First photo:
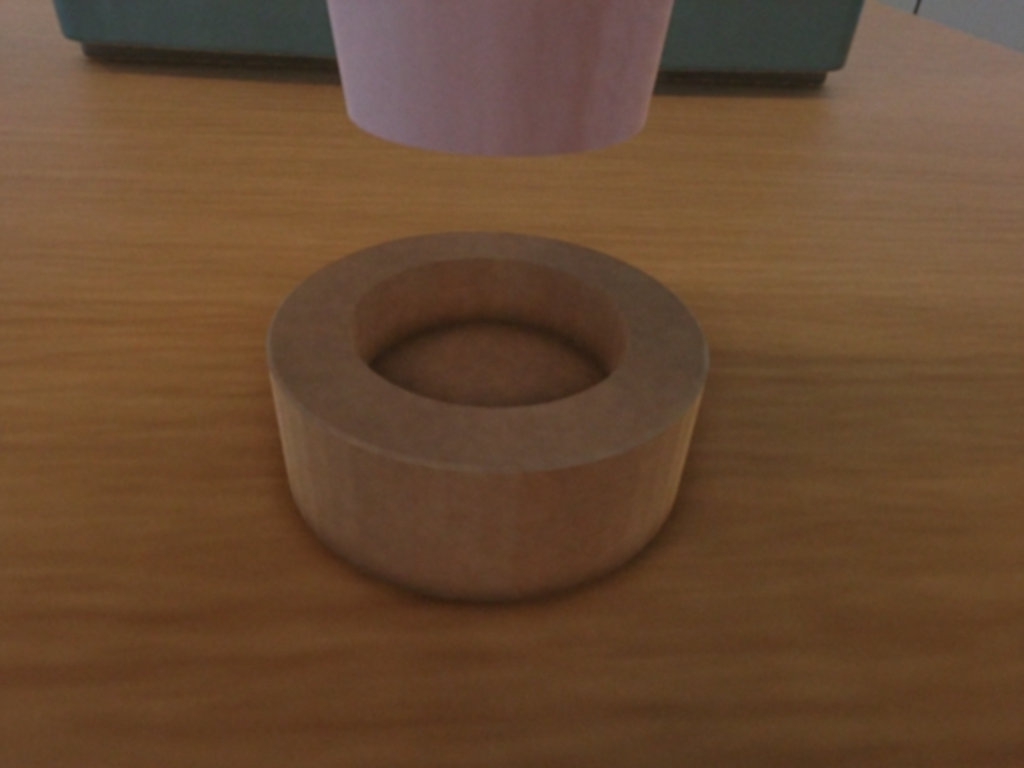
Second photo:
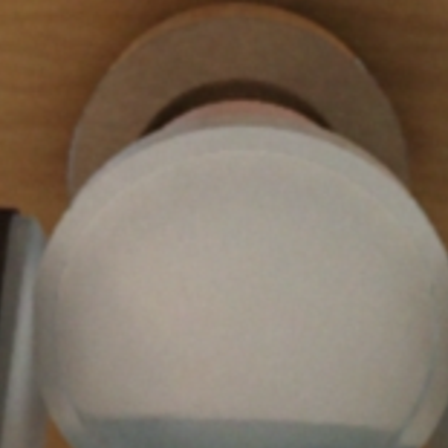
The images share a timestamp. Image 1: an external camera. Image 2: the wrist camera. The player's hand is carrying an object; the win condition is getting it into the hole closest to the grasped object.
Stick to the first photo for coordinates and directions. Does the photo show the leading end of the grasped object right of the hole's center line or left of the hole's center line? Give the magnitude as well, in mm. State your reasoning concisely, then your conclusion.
Leading end at [497, 109], hole at [490, 321]
Gap along the axis ≈ 34.5 mm
Pushed straight in, it lands at [489, 308]
Its miss has a component of 1.4 px left
Scale that way ≈ 5.69 px/mm
Offset = 1.4 / 5.69 = 0.2 mm
So: 0.2 mm left

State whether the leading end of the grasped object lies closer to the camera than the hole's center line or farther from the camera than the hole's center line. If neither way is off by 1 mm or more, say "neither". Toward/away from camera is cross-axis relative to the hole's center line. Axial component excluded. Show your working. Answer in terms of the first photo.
The first photo: leading end at [497, 109], hole at [490, 321]
The second photo: leading end at [241, 220], hole at [237, 187]
Let g be the gap along the axis, d the offset away from the first photo's camera, and s the offset to the right in the first photo
s ≈ -0.2 mm
In the first photo it looks 31.7 mm out along the axis: 0.85 g + 0.52 d = 31.7
In the second photo it looks 6.0 mm out along the axis: 0.29 g - 0.95 d + 0.14 s = 6.0
Solving: g = 34.7 mm, d = 4.2 mm
So: farther

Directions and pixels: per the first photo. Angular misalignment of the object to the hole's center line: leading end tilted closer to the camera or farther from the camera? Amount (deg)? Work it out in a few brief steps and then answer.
Leading end at [497, 109]
10 mm back along its center line: [499, 36]
If it were straight, that would be at [500, 36]
The difference has a component of 0.3 px farther from the camera
At about 1.48 px/mm, that's 0.3 / 1.48 = 0.2 mm
Its rear end leans asin(0.2 / 10) = 1° that way, so its leading end points closer to the camera
So: 1° closer

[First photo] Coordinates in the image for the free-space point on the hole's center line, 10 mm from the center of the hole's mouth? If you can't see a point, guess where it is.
[492, 269]

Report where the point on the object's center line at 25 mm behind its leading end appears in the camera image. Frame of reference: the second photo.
[242, 269]

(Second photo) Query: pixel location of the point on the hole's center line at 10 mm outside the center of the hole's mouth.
[238, 201]

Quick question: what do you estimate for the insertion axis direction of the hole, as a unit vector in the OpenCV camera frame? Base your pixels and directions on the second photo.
[0.03, -0.23, 0.97]

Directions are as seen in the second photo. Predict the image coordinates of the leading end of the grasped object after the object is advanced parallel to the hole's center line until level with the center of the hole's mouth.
[238, 168]
